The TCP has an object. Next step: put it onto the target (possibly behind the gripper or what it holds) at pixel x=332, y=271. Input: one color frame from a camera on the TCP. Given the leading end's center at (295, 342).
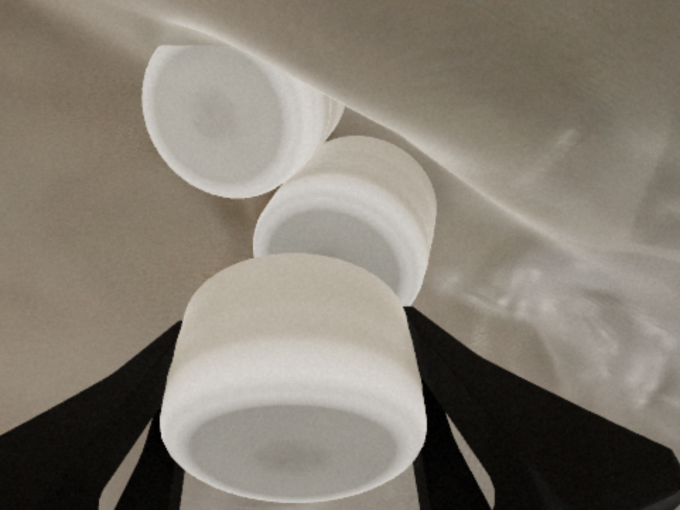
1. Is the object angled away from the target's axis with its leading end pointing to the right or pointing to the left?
Left
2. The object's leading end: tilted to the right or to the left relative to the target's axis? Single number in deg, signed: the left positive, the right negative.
18.4
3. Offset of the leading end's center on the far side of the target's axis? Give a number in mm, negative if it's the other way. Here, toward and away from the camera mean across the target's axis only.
-0.3
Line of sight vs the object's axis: 48.1 degrees
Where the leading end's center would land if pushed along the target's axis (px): (330, 269)
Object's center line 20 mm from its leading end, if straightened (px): (262, 405)
